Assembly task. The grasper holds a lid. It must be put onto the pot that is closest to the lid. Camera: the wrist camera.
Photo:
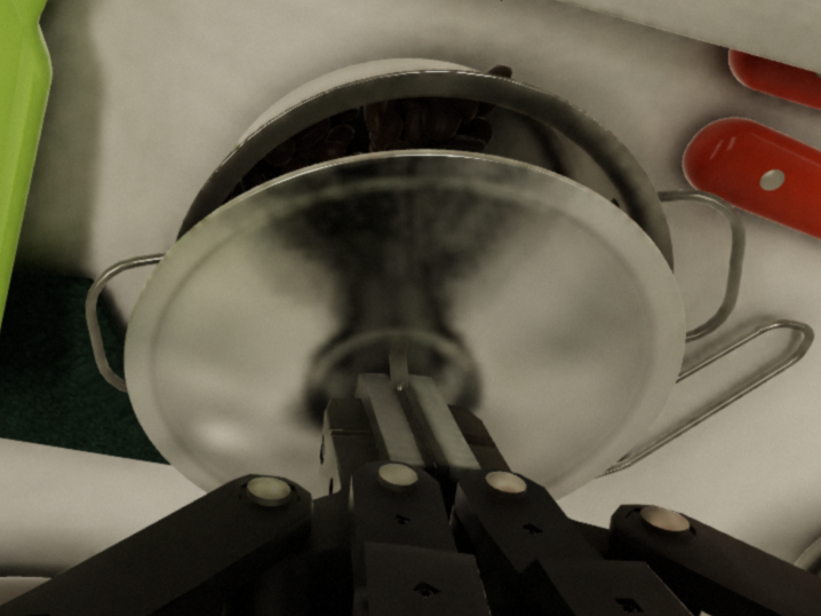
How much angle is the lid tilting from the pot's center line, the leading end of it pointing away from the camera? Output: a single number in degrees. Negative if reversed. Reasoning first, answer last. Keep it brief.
Leading end at (388, 375)
10 mm back along its center line: (394, 416)
If it were straight, that would be at (395, 407)
The difference has a component of 8.8 px further from the camera
At about 4.56 px/mm, that's 8.8 / 4.56 = 1.9 mm
Its tail end leans asin(1.9 / 10) = 11° that way, so its leading end points nearer to the camera
=> -11
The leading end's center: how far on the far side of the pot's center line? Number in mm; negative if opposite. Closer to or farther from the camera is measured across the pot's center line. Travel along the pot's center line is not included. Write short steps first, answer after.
Leading end at (388, 375), pot at (409, 312)
Gap along the axis ≈ 18.3 mm
Pushed straight on, it lands at (377, 325)
Its miss has a component of 6.0 px further from the camera
Scale that way ≈ 4.18 px/mm
Offset = 6.0 / 4.18 = 1.4 mm
=> 1.4
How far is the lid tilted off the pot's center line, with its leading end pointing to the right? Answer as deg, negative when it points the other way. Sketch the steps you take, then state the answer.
Leading end at (388, 375)
10 mm back along its center line: (394, 416)
If it were straight, that would be at (395, 407)
The difference has a component of 3.0 px to the left
At about 5.73 px/mm, that's 3.0 / 5.73 = 0.5 mm
Its tail end leans asin(0.5 / 10) = 3° that way, so its leading end points to the right
=> 3
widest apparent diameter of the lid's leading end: 557 px
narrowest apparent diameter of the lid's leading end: 383 px
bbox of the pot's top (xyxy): [167, 71, 673, 500]
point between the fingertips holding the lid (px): (384, 423)
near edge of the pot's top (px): (353, 79)
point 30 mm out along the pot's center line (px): (434, 399)
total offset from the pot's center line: 6.9 mm
